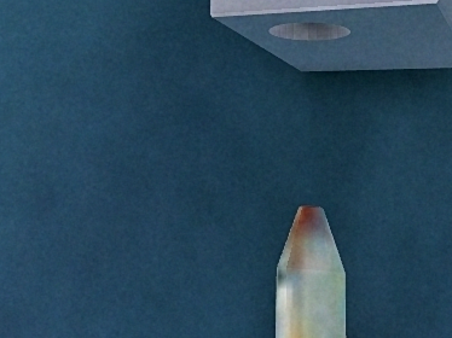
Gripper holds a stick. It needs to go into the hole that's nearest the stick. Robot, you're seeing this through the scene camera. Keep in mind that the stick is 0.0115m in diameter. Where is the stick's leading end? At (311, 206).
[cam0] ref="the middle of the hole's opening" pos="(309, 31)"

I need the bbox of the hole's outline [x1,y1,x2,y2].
[268, 22, 350, 40]

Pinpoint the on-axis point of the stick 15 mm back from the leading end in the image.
(310, 296)

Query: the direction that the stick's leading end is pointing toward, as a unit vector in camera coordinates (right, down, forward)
[0.08, -0.94, 0.34]

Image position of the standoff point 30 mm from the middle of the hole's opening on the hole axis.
(308, 193)

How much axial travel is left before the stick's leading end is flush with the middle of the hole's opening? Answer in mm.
32 mm

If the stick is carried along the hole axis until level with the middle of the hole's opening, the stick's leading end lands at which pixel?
(311, 29)

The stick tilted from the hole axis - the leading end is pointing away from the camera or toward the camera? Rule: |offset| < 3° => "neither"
Away

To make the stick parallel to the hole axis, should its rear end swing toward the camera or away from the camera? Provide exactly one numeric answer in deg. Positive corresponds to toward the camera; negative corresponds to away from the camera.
-5

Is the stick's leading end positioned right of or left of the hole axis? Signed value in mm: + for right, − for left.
0

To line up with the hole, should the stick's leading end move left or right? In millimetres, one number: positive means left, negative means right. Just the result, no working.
0

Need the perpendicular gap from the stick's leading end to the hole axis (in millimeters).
2 mm
